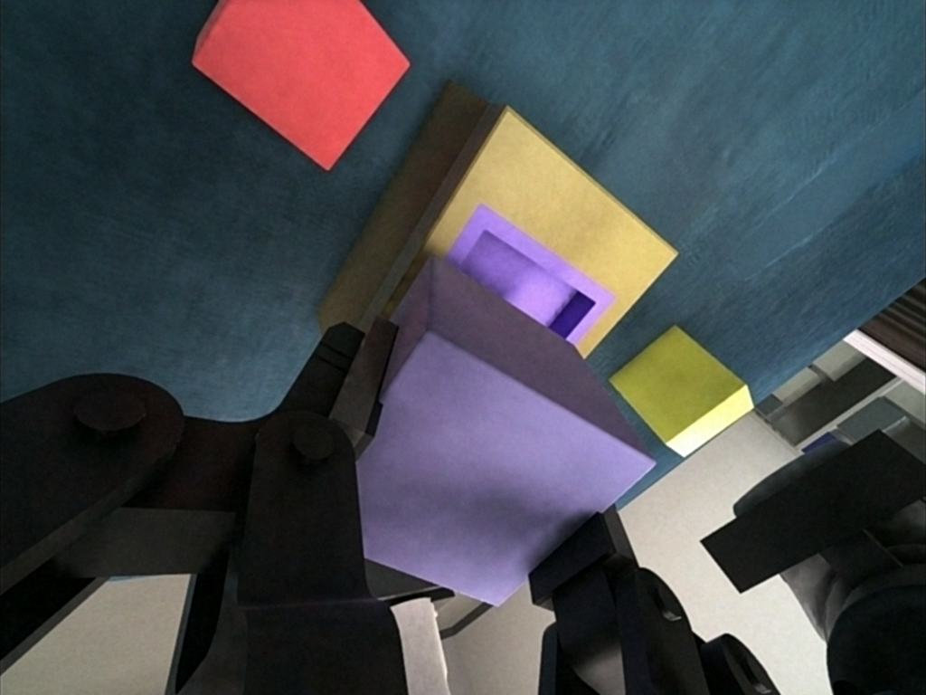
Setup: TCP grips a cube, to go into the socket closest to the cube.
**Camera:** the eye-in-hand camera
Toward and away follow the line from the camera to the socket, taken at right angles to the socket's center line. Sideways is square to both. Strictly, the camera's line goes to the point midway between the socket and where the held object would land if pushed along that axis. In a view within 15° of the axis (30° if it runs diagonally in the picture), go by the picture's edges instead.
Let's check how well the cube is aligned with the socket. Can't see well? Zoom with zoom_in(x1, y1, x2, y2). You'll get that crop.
zoom_in(130, 110, 640, 620)
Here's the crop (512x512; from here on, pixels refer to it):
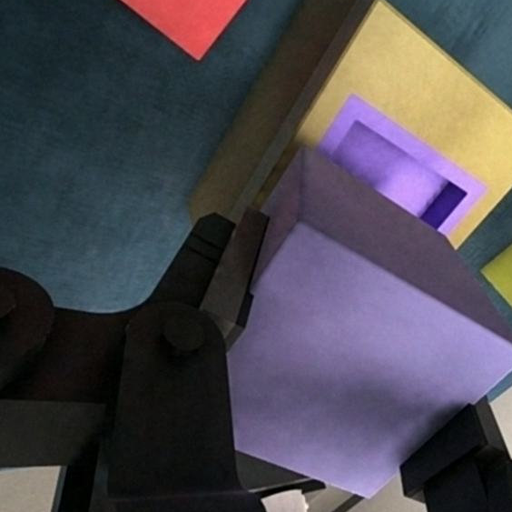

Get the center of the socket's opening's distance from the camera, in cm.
13.9 cm

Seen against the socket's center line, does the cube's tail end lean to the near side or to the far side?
near side

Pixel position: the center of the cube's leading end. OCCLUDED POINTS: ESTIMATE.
(329, 258)

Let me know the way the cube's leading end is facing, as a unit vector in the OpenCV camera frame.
[-0.06, -0.44, 0.89]

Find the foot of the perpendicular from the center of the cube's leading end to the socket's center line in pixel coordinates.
(389, 251)

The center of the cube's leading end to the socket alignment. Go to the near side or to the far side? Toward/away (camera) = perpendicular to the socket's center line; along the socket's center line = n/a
far side

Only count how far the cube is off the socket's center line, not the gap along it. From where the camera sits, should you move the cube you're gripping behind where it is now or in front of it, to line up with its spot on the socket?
Behind

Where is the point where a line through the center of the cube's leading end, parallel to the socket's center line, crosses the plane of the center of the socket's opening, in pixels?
(318, 224)

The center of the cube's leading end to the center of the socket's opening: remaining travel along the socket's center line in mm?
20.1 mm

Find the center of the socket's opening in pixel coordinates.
(371, 219)

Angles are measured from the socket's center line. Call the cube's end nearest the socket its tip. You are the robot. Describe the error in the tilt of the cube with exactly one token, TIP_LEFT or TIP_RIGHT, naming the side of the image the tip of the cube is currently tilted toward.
TIP_RIGHT

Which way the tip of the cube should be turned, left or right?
It should be turned to the left.

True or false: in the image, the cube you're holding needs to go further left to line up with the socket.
False

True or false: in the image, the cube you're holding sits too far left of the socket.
True
